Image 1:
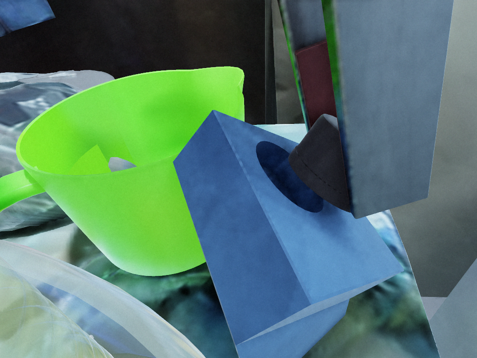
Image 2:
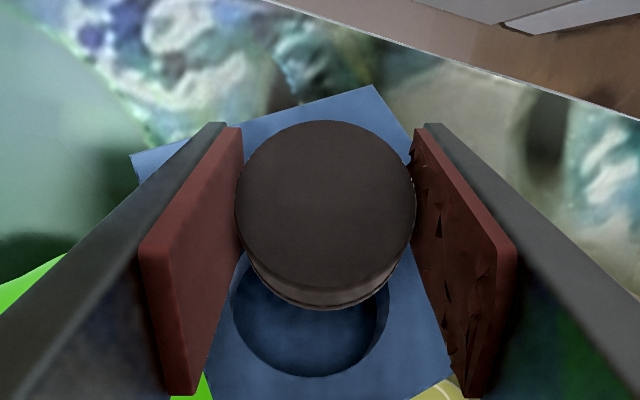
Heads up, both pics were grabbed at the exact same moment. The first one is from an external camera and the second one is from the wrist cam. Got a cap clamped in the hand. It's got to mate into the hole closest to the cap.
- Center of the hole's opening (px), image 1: (290, 174)
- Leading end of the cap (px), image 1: (325, 181)
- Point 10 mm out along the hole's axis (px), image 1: (310, 157)
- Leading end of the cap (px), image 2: (324, 231)
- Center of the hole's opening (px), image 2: (311, 291)
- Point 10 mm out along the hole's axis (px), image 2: (316, 275)
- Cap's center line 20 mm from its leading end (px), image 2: (325, 195)
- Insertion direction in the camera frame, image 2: [-0.11, 0.49, 0.86]
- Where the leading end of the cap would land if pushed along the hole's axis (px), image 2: (320, 243)
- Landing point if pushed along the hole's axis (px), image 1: (312, 191)
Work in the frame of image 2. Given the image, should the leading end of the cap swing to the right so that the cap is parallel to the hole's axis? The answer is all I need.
No
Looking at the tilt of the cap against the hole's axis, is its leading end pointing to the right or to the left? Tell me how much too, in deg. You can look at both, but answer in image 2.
Right, 4 deg
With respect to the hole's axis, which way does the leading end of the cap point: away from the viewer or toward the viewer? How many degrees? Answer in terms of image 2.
Away, 9 deg
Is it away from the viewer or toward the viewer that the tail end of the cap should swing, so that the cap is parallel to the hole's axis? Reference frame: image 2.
Away
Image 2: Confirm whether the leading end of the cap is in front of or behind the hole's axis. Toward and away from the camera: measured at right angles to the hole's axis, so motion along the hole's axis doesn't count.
Behind
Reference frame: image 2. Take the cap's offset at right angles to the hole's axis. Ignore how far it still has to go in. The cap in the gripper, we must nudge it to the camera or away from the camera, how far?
To the camera, 11.4 mm.
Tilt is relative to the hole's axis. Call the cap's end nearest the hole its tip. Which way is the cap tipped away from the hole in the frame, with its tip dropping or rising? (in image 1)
dropping
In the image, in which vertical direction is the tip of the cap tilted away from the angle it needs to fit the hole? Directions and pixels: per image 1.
Down
